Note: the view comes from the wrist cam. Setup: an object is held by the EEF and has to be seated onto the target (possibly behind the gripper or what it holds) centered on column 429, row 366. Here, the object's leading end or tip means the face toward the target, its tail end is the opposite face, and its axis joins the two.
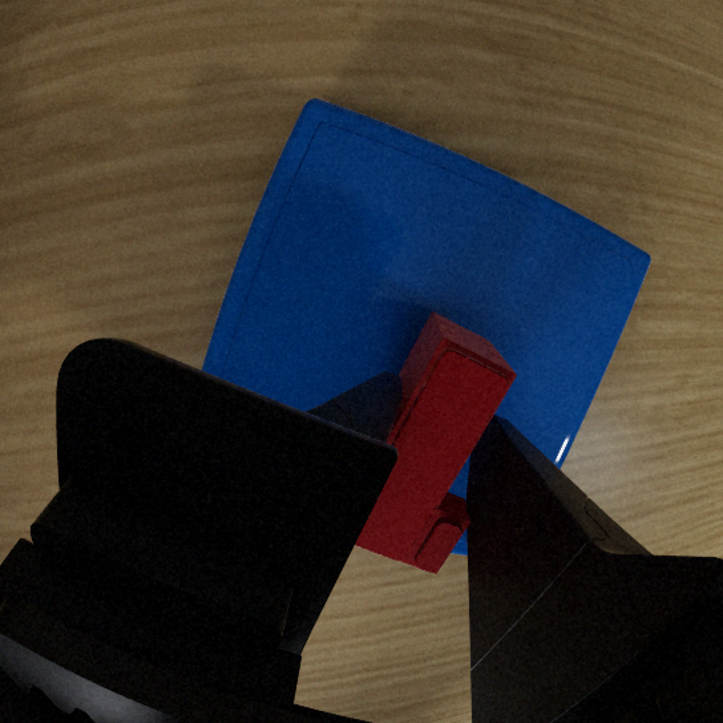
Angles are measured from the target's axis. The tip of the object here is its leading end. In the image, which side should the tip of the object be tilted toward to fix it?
Left
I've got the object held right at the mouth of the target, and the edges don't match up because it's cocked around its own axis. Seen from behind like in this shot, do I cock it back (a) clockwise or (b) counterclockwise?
b
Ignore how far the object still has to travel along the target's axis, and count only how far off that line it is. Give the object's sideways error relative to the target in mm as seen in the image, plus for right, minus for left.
-5.2 mm
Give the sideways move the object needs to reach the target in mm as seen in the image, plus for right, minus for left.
+5.2 mm
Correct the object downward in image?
No
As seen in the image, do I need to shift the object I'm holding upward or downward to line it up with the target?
upward
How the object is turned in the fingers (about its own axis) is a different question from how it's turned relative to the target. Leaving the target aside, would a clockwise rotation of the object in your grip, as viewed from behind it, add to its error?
Yes
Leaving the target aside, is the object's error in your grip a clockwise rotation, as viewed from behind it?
Yes
